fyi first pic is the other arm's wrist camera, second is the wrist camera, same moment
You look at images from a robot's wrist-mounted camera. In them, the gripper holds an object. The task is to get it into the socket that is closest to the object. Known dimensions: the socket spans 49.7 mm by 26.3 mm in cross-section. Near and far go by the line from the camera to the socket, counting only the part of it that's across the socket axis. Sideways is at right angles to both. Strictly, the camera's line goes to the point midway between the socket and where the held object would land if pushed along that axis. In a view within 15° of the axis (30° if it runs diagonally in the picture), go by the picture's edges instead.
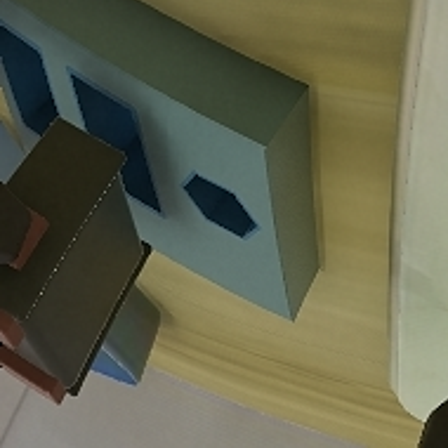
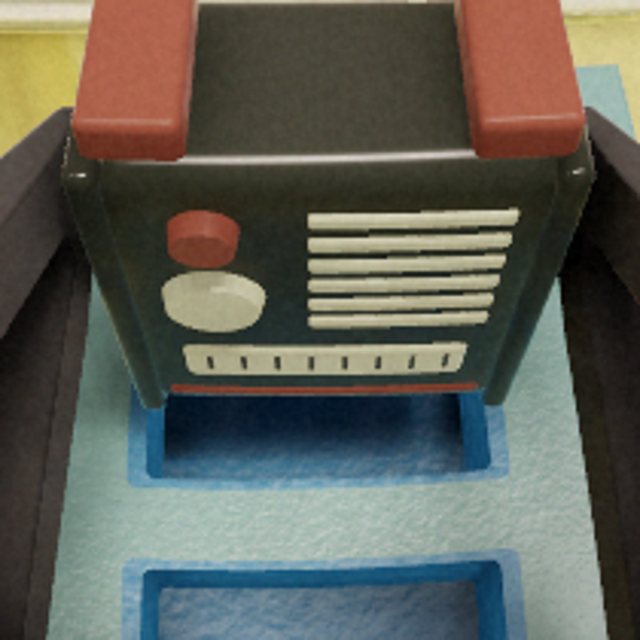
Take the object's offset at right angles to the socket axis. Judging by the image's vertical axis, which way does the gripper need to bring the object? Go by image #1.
Up
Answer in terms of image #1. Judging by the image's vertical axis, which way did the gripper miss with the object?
Down
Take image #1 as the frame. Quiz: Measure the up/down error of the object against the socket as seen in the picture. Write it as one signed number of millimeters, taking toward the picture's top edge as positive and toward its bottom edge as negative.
-5 mm
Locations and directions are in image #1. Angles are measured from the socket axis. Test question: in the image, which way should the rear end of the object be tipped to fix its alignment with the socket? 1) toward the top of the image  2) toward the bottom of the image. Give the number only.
1
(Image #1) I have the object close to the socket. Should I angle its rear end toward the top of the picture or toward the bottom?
Top
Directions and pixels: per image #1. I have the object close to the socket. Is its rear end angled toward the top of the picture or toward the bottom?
Bottom
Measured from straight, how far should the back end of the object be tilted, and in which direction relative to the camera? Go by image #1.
3°, away from the camera
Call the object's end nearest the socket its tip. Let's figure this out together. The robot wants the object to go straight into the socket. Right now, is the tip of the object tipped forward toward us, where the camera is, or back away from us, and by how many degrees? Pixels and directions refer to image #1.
Back away from us, 3 degrees.
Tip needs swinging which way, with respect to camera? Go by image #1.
Toward the camera.
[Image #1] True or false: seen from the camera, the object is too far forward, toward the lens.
True
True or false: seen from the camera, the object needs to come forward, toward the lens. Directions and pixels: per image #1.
False
